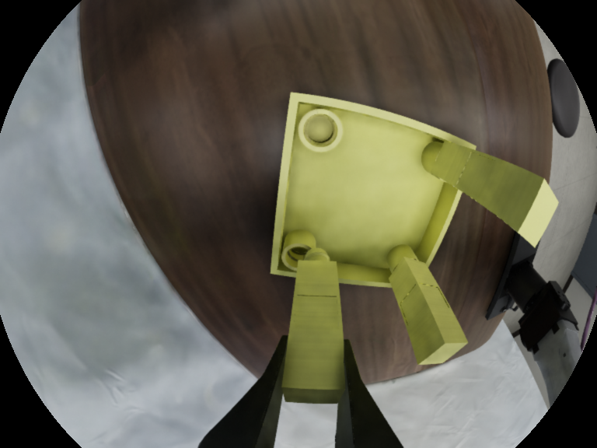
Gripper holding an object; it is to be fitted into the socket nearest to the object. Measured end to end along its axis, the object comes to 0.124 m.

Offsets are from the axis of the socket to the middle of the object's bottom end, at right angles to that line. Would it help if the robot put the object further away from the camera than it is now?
Yes
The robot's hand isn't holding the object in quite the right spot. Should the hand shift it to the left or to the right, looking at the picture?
It should shift it to the left.
